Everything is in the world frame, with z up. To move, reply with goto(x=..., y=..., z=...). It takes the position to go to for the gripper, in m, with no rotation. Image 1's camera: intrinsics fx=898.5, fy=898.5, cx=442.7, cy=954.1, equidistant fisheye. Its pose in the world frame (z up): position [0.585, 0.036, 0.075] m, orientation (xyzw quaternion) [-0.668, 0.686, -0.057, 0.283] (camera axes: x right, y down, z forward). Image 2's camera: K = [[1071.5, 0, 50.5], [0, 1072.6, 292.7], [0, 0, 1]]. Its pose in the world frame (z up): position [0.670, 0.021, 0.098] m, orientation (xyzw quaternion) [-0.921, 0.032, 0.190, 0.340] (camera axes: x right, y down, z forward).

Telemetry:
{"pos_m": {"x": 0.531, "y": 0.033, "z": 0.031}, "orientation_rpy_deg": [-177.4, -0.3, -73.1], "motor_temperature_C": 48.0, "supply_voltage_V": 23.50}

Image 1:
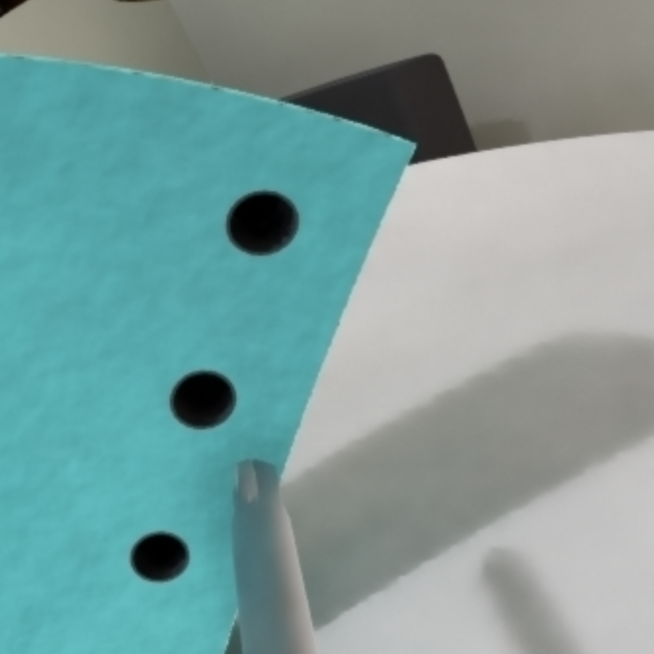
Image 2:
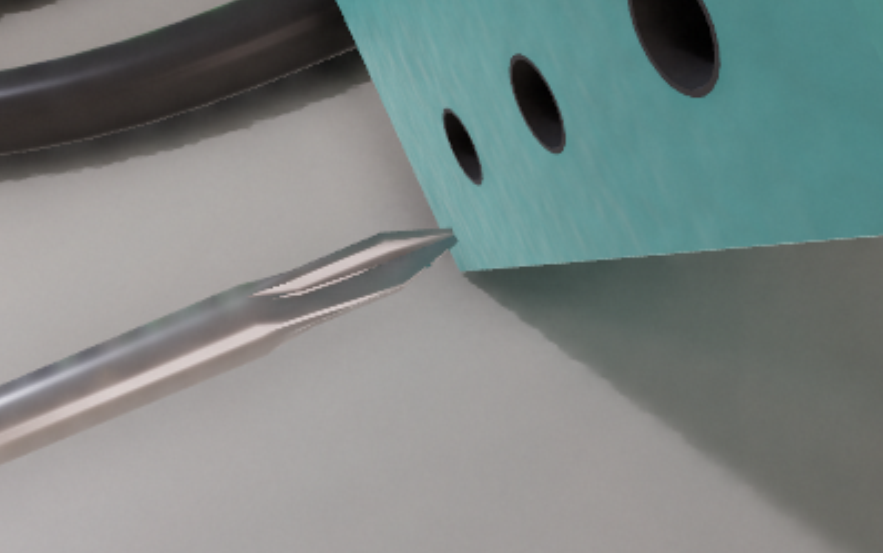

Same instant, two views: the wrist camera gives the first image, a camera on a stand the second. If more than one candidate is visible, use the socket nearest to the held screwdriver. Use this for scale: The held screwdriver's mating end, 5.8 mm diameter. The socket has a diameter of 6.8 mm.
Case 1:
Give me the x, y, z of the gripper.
{"x": 0.531, "y": 0.033, "z": 0.031}
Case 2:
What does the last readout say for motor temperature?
48.0 C
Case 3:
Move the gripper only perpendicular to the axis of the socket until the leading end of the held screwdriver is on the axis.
goto(x=0.530, y=0.035, z=0.038)
